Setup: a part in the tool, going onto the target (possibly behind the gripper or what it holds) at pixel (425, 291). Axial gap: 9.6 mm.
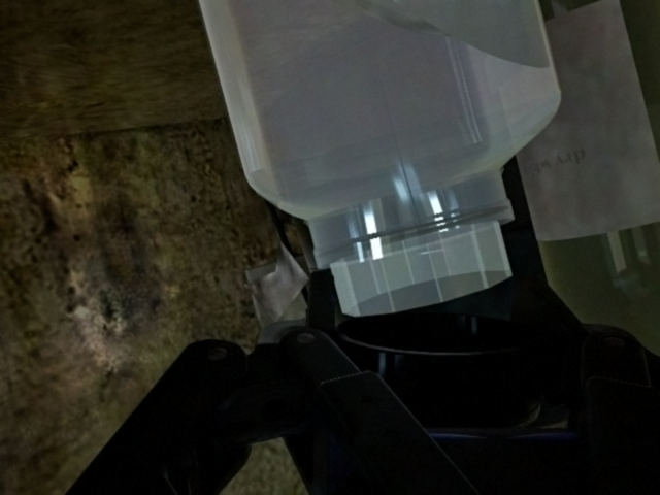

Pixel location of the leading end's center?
(433,329)
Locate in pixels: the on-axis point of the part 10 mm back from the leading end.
(433,365)
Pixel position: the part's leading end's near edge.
(439,355)
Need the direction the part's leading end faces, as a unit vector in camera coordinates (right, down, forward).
[-0.01, -1.00, -0.06]
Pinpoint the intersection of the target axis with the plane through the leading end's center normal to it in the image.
(434,324)
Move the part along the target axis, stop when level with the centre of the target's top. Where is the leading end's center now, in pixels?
(424,295)
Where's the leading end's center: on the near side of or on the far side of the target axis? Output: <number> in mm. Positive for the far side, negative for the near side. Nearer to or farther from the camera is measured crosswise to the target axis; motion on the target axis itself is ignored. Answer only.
-7
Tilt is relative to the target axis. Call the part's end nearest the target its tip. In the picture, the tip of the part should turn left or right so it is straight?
left
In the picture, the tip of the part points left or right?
right
